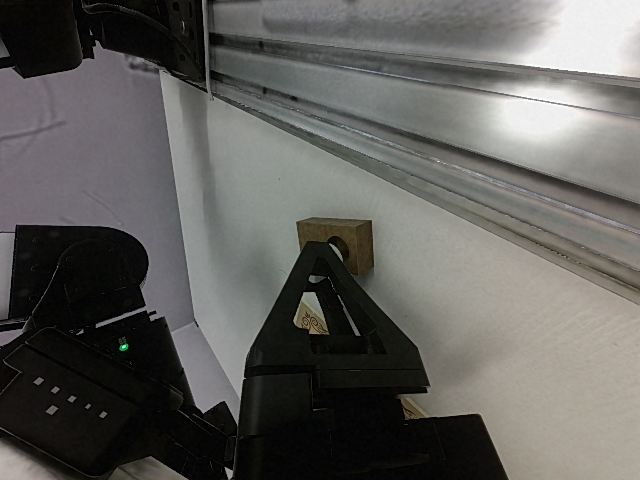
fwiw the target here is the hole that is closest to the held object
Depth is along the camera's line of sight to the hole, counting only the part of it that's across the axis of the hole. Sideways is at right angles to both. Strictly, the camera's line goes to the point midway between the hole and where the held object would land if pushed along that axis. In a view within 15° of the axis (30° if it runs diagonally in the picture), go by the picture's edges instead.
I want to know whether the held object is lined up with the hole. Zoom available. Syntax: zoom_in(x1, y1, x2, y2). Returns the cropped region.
zoom_in(300, 190, 400, 290)
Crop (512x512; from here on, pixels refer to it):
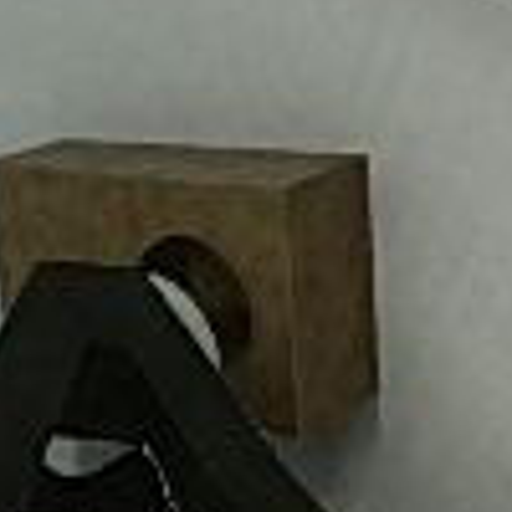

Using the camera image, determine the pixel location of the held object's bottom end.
(167, 342)

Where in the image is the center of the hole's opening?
(190, 308)

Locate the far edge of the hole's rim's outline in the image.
(144, 330)

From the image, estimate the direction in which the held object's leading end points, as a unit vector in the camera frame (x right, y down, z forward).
[0.75, -0.34, 0.57]

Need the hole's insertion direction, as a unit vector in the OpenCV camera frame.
[0.69, -0.27, 0.67]

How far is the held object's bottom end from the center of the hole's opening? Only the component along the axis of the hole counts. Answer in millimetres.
11 mm

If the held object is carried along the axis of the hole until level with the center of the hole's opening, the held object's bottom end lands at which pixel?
(220, 317)

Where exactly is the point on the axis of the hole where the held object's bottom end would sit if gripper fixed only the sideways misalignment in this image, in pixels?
(137, 332)

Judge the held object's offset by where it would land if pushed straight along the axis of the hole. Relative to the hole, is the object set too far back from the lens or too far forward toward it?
Too far forward toward the lens, 5 mm.

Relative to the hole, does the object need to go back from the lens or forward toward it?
Back from the lens, 5 mm.

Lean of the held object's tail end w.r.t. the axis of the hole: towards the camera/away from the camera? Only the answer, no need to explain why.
away

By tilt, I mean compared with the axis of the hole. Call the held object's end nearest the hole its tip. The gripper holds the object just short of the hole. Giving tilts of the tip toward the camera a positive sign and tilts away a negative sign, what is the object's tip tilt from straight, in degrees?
+7°

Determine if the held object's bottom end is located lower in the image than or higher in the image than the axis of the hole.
lower

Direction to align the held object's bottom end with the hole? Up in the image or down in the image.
up
